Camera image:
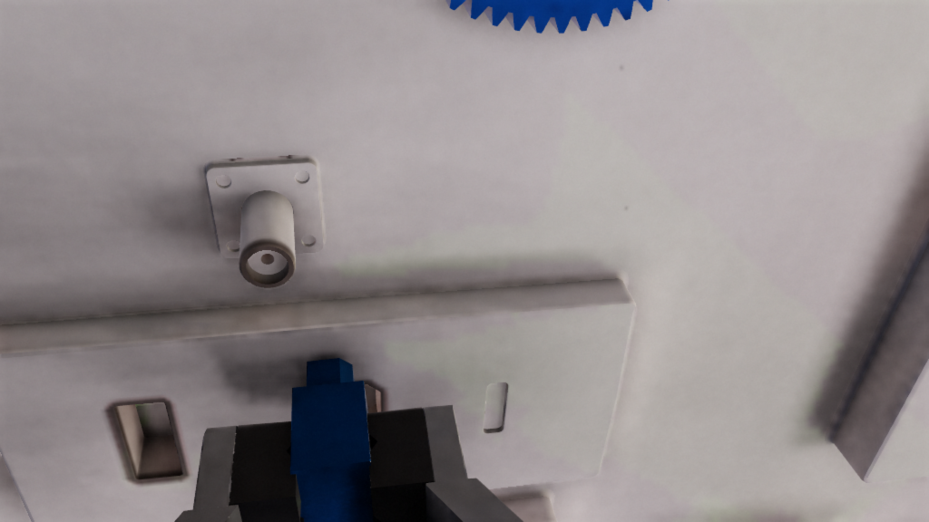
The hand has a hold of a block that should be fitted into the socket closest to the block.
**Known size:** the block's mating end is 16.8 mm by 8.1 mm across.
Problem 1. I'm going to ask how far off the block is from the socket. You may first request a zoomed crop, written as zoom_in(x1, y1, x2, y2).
zoom_in(180, 212, 490, 522)
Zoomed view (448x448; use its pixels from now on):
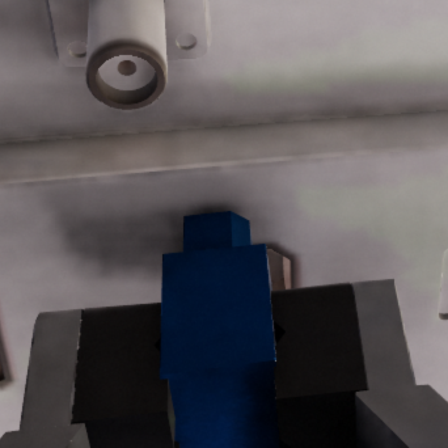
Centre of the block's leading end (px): (223, 259)
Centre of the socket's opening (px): (249, 304)
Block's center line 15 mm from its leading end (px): (226, 352)
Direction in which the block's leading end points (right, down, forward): [-0.16, -0.59, 0.79]
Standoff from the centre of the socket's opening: 2 mm
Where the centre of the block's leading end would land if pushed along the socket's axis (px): (222, 250)
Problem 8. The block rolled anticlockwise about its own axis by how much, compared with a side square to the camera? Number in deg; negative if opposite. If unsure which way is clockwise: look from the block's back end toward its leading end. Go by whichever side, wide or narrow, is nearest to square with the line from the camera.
4.7
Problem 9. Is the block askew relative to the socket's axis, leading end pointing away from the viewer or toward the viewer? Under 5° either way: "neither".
neither
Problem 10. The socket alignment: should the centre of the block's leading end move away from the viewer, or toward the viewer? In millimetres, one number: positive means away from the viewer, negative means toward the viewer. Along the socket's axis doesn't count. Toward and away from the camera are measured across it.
10
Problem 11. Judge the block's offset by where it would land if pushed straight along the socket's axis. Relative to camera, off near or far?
Near
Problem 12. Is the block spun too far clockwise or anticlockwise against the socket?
anticlockwise
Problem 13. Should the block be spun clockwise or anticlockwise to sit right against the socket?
clockwise
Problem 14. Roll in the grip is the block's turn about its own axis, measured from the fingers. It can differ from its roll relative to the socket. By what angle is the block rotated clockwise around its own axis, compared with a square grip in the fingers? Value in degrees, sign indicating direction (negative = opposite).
-1.9
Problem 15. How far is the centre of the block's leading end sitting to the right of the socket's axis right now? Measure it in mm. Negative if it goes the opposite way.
-3
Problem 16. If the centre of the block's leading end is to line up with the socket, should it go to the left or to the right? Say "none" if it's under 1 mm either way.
Right
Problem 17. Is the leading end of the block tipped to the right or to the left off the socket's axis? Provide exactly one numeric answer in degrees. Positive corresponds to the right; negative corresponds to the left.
0.9
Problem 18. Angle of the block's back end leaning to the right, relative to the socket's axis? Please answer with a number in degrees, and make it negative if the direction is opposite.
-0.9
